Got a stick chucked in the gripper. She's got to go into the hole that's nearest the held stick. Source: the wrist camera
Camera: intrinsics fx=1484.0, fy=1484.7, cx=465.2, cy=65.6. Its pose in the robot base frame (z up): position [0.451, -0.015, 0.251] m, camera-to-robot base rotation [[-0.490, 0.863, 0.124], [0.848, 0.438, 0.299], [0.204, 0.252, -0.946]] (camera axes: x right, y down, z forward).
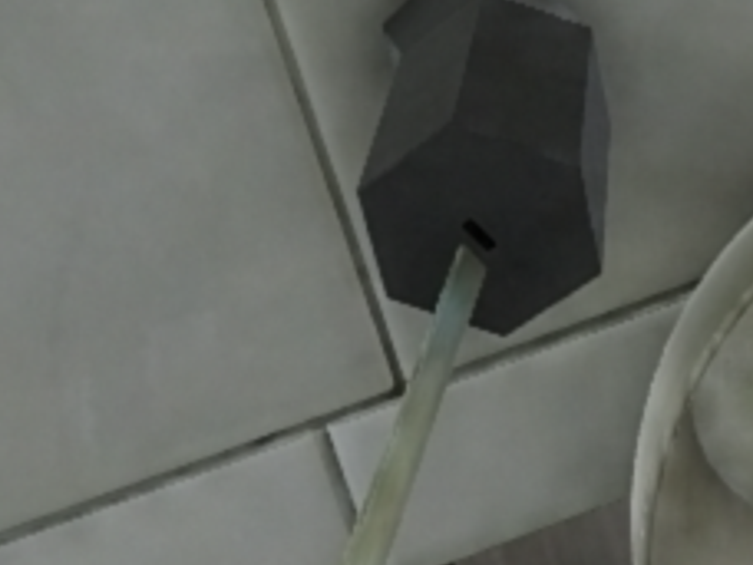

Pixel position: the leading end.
(472, 258)
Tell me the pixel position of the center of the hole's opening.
(479, 234)
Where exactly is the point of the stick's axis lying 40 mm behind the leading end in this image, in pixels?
(398, 466)
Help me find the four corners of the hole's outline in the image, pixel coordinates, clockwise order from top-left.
(460, 225), (470, 217), (497, 244), (487, 251)
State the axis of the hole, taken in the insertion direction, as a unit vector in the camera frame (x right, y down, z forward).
[0.11, -0.46, 0.88]
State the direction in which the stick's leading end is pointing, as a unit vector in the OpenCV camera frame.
[0.21, -0.48, 0.85]
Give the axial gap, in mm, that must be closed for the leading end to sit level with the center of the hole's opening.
3 mm
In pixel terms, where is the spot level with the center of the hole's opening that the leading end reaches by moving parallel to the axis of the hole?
(475, 245)
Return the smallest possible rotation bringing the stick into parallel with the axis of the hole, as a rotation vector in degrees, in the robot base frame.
[-4, -4, 1]
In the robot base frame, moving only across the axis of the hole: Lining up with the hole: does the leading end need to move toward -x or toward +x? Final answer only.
-x
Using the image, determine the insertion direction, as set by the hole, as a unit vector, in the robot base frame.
[-0.35, 0.16, -0.93]
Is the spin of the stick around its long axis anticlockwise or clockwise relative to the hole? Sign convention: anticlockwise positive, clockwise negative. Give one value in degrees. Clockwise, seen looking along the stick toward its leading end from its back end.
-2
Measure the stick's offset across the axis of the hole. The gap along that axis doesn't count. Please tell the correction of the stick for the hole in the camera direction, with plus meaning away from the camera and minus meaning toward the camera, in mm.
-2 mm
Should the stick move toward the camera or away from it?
toward
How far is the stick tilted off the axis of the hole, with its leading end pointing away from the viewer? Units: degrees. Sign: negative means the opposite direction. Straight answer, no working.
-2
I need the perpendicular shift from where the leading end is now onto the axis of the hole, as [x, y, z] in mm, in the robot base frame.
[-1.7, -0.4, 0.6]
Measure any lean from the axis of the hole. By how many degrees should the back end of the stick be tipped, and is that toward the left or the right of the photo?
5°, toward the right.
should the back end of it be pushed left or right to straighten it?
right
